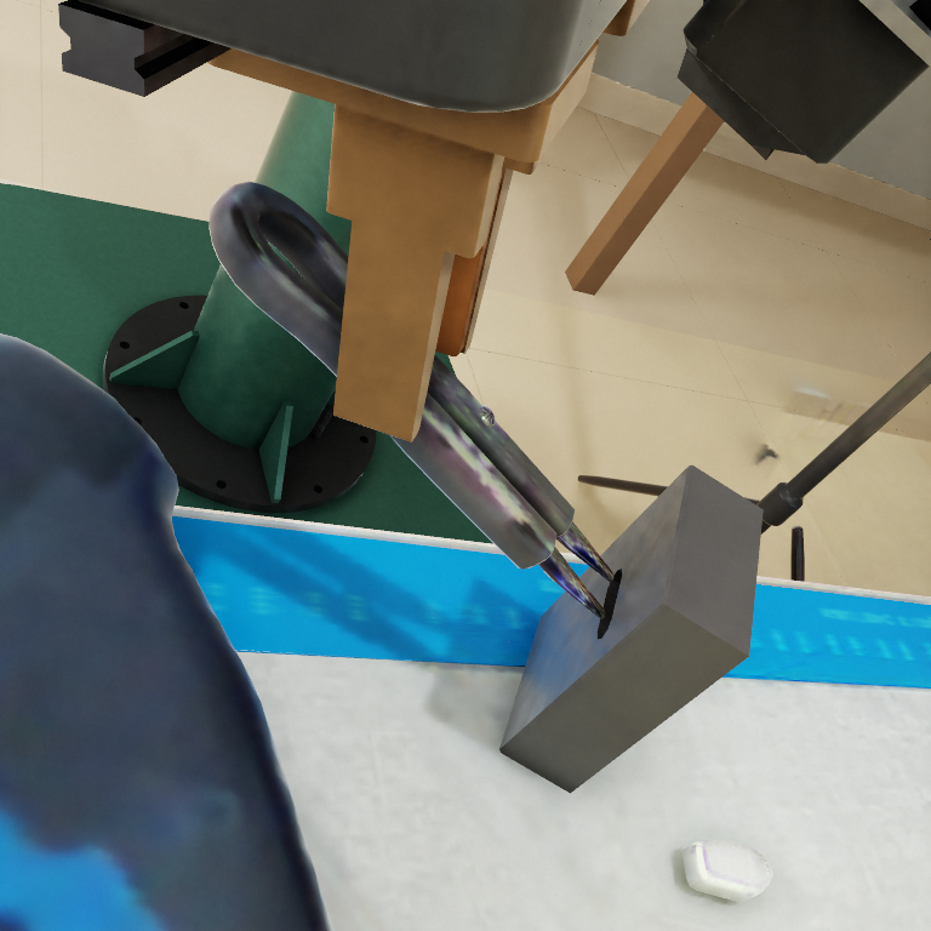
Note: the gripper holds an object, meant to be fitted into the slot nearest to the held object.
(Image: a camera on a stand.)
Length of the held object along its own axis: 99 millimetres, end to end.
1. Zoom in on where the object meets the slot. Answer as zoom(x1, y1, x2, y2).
zoom(350, 420, 680, 750)
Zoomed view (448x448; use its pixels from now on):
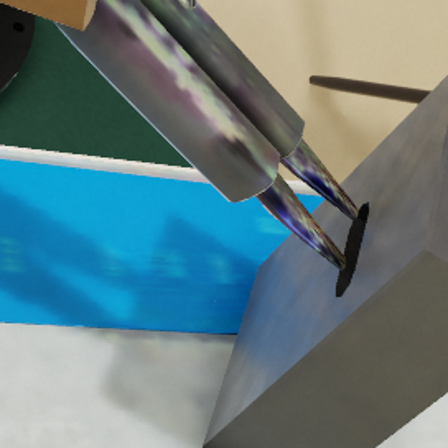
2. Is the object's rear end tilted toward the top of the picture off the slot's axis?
yes
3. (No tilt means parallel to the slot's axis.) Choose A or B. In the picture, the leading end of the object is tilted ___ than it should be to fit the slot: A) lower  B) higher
A
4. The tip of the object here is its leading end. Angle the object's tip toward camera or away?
toward
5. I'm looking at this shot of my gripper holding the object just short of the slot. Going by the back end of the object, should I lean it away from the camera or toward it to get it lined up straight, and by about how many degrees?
Away from the camera, 13°
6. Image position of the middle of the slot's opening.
(352, 248)
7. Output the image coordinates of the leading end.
(350, 240)
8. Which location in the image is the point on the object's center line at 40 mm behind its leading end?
(162, 40)
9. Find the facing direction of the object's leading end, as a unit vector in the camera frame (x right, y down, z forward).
[0.65, 0.69, 0.31]
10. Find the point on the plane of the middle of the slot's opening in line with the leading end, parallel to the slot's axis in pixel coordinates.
(354, 243)
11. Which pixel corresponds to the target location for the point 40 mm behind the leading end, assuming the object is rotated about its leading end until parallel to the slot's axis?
(105, 91)
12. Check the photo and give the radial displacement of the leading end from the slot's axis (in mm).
1 mm
